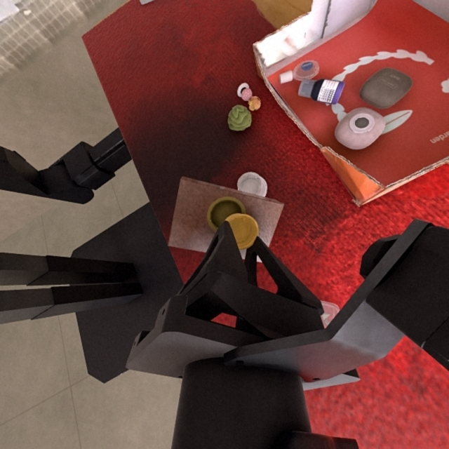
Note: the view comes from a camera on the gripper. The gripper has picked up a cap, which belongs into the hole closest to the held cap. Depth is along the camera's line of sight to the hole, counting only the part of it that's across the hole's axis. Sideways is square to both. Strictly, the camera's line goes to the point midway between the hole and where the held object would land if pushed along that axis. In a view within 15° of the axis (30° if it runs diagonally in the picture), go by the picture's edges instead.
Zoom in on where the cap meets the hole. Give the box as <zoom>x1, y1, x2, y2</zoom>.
<zoom>180, 170, 280, 270</zoom>
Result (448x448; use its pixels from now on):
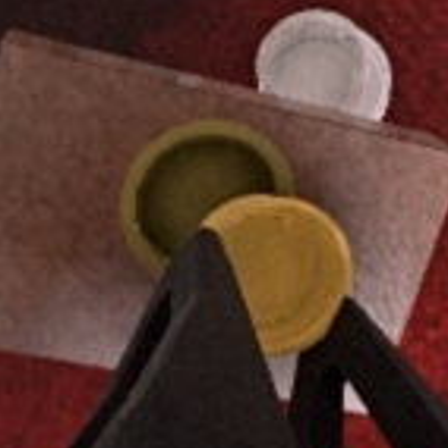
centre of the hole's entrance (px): (209, 207)
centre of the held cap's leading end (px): (254, 265)
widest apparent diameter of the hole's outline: 150 px
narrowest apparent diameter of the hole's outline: 140 px
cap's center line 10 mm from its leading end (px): (270, 276)
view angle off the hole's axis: 18 degrees
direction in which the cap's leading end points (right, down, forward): [-0.25, -0.19, 0.95]
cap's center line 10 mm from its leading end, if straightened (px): (263, 283)
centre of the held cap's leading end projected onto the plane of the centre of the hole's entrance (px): (243, 245)
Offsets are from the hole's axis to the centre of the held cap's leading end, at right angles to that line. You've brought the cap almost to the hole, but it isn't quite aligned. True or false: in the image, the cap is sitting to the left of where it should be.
False
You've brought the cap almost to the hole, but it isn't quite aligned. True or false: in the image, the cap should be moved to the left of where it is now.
True
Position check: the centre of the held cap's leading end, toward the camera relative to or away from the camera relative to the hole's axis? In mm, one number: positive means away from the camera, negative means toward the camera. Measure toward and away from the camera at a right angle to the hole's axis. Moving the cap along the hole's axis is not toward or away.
11.4
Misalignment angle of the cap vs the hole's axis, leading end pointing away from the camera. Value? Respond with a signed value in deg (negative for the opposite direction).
4
